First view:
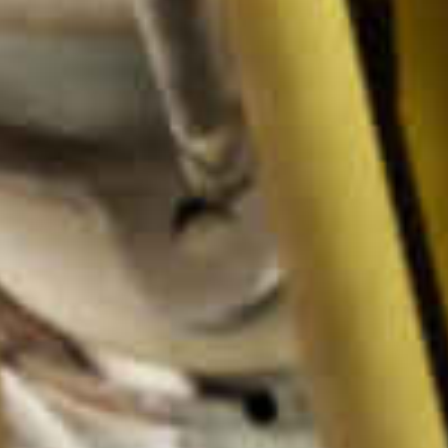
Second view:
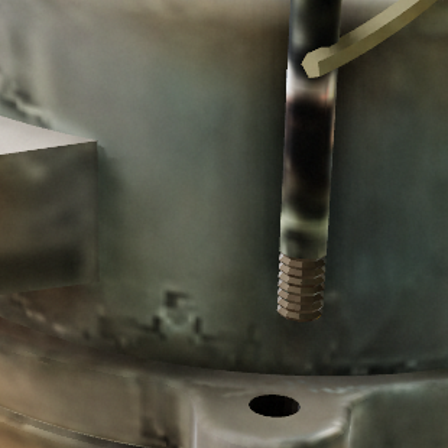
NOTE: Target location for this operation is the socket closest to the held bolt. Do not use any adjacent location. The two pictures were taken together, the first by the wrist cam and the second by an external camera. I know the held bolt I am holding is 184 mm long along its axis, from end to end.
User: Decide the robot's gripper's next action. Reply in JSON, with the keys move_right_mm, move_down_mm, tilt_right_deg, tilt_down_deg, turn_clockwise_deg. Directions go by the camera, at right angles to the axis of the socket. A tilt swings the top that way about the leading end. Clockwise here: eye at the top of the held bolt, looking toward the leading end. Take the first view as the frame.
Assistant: {"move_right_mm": -2.2, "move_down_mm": 2.4, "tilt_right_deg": 0, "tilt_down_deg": 1, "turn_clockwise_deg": 0}
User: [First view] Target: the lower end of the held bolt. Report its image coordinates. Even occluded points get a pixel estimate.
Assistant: [220, 179]
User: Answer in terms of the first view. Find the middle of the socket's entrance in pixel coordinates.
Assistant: [203, 224]
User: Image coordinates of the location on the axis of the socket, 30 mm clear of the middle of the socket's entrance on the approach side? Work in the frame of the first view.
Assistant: [183, 163]
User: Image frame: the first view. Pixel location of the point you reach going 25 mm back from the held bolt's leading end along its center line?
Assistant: [204, 117]
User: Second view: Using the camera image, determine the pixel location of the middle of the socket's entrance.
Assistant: [274, 406]
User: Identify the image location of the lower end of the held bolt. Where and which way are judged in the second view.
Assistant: [299, 314]
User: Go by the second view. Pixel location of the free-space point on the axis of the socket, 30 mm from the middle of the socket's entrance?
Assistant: [285, 152]
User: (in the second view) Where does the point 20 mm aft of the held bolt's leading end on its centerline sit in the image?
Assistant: [308, 140]
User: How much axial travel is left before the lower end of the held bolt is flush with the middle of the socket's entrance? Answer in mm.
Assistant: 10.8 mm
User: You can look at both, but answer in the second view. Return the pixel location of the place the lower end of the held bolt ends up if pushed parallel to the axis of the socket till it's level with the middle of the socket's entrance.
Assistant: [295, 398]
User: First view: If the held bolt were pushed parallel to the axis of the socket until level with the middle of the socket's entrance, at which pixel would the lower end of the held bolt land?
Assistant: [226, 200]
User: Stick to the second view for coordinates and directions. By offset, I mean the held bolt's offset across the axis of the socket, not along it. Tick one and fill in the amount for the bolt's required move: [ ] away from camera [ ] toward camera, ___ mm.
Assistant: Toward camera, 2.2 mm
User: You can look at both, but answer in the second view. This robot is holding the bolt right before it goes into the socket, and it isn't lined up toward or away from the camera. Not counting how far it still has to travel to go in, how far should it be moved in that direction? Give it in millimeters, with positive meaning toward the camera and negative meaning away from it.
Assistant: +2.2 mm
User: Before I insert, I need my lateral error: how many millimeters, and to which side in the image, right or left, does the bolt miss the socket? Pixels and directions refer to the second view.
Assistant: 2.4 mm, right
